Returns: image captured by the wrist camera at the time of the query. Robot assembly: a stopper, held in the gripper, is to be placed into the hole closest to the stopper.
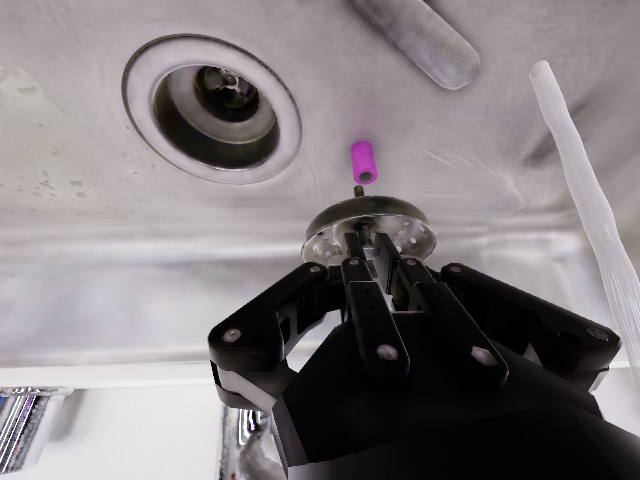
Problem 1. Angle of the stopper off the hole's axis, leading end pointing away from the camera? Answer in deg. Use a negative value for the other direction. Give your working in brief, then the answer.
If it were straight, the stopper would be seen about 50° from end-on
It's seen about 49° from end-on
Its tail end leans 50 - 49 = 1° closer to the camera, so its leading end points farther from the camera
Final answer: 1

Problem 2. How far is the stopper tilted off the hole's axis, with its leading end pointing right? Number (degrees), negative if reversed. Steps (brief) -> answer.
Leading end at [358, 187]
50 mm back along its center line: [367, 251]
If it were straight, that would be at [367, 251]
The difference has a component of 0.1 px left
At about 1.7 px/mm, that's 0.1 / 1.7 = 0.1 mm
Its tail end leans asin(0.1 / 50) = 0° that way
Final answer: 0

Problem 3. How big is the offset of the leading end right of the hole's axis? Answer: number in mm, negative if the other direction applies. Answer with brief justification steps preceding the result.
Leading end at [358, 187], hole at [365, 176]
Gap along the axis ≈ 10.0 mm
Pushed straight in, it lands at [356, 176]
Its miss has a component of 8.9 px left
Scale that way ≈ 1.43 px/mm
Offset = 8.9 / 1.43 = 6.2 mm
Final answer: -6.2

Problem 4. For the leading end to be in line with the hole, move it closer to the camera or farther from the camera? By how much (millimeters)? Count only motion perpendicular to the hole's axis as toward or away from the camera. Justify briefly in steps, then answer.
Leading end at [358, 187], hole at [365, 176]
Gap along the axis ≈ 10.0 mm
Pushed straight in, it lands at [356, 176]
Its miss has a component of 1.6 px closer to the camera
Scale that way ≈ 0.97 px/mm
Offset = 1.6 / 0.97 = 1.6 mm
Final answer: 1.6 mm farther
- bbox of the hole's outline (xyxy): [359, 172, 372, 180]
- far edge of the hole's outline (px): [366, 180]
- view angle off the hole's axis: 48°
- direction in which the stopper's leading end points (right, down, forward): [-0.03, -0.86, 0.51]
